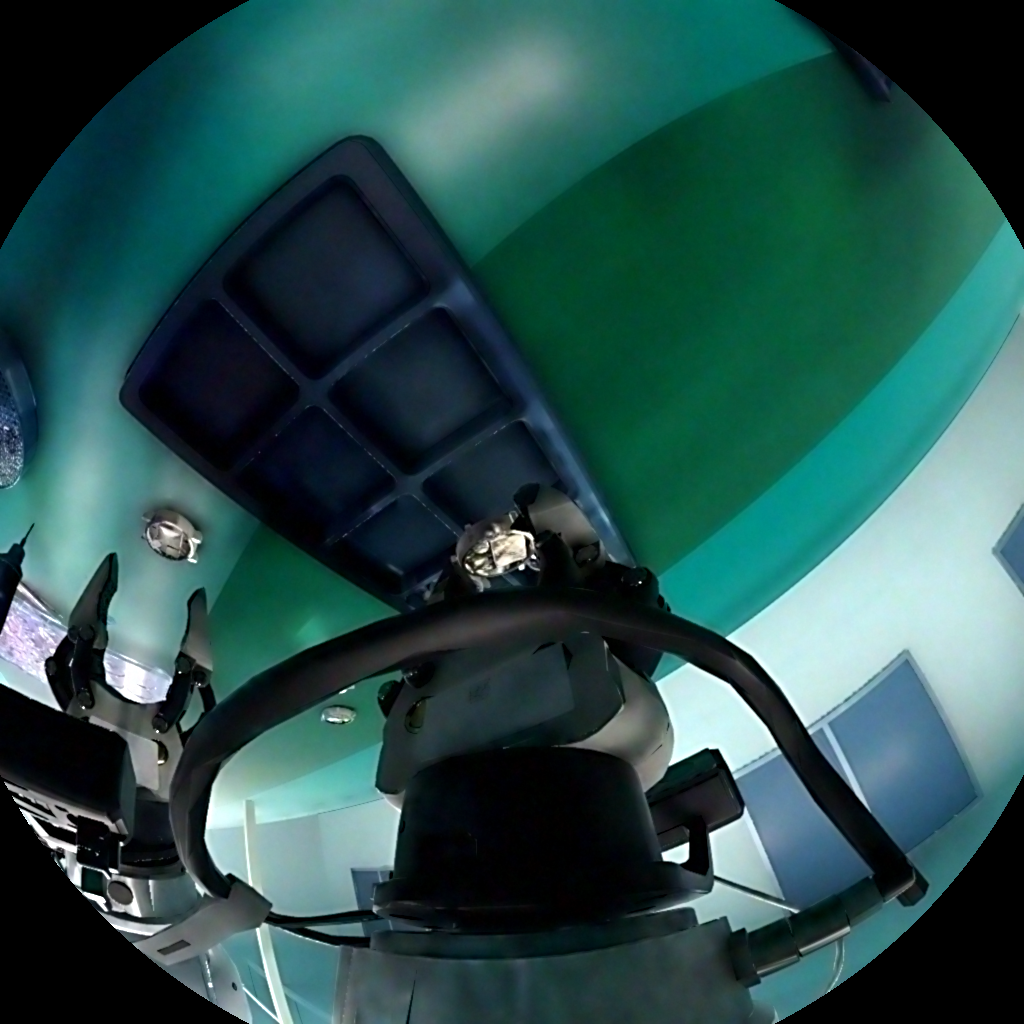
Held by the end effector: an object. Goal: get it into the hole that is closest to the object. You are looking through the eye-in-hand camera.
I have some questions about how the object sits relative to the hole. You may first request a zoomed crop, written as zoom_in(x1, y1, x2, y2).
zoom_in(330, 340, 610, 620)
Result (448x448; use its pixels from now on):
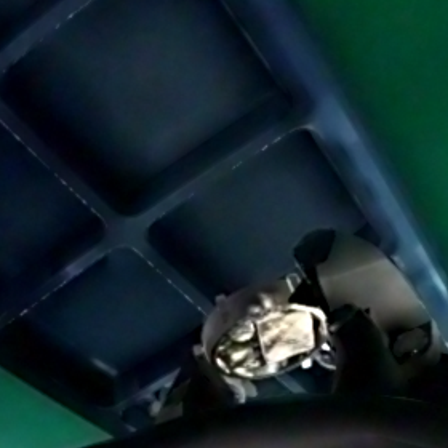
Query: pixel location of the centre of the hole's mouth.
(270, 238)
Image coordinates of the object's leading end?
(261, 318)
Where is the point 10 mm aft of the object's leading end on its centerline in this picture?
(271, 345)
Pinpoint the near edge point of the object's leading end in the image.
(248, 283)
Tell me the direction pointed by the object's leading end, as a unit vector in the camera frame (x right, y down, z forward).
[-0.31, -0.74, 0.60]
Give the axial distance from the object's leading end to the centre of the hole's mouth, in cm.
3.38 cm
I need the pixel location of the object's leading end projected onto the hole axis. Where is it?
(297, 309)
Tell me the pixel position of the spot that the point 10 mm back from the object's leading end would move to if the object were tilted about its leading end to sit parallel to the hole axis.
(269, 343)
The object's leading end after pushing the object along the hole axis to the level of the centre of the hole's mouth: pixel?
(239, 245)
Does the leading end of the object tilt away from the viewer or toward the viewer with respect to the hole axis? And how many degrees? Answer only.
Toward, 8°
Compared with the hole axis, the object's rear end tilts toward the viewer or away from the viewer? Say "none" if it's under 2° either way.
Away
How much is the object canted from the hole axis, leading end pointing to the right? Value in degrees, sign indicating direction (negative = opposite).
-2
